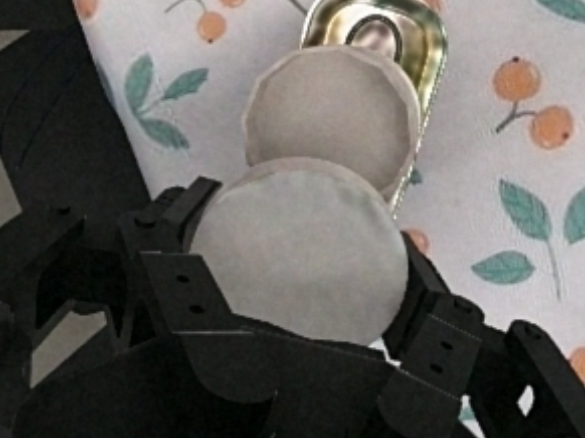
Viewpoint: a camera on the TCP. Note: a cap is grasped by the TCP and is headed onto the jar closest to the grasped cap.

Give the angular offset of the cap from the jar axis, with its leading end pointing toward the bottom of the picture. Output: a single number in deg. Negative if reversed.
-3
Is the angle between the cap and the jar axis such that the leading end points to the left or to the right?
left
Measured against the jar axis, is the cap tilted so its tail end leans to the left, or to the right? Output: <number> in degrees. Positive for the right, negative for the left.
14
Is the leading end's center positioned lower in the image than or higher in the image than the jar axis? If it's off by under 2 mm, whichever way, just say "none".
lower
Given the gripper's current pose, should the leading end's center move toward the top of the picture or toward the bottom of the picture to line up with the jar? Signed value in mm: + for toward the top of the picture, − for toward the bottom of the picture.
31
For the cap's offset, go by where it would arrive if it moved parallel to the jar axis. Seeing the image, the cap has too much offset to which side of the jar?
The left
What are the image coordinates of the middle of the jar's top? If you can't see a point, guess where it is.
[326, 134]
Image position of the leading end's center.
[297, 258]
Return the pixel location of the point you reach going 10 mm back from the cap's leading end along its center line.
[298, 274]
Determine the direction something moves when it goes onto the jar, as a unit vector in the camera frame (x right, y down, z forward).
[0.31, -0.32, 0.89]
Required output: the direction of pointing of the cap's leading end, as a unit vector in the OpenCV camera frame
[0.07, -0.38, 0.92]
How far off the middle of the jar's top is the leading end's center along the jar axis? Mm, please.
Unclear from nearly end-on: roughly 10 to 27 mm. A side view would settle it.
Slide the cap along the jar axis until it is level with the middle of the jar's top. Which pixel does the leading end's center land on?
[308, 242]
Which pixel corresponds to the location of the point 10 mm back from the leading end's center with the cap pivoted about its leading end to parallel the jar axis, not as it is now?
[288, 272]
